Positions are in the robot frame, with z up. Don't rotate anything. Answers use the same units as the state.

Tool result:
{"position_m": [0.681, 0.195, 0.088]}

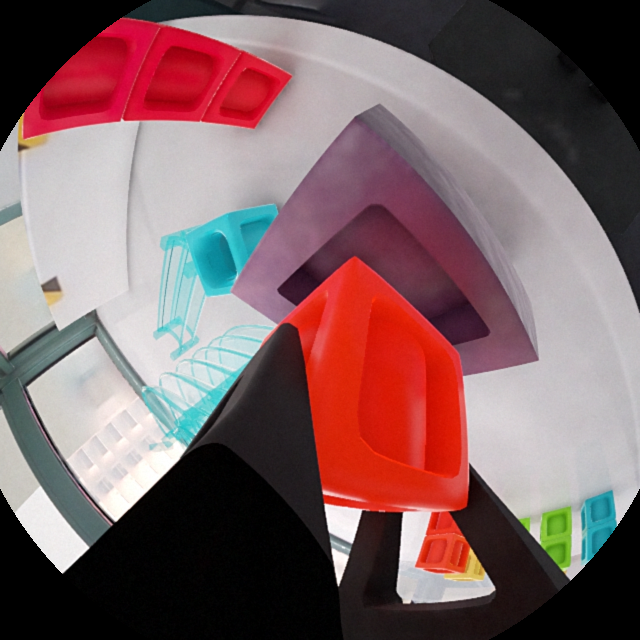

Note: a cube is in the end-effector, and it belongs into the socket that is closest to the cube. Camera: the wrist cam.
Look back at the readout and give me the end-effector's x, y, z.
[0.681, 0.195, 0.088]
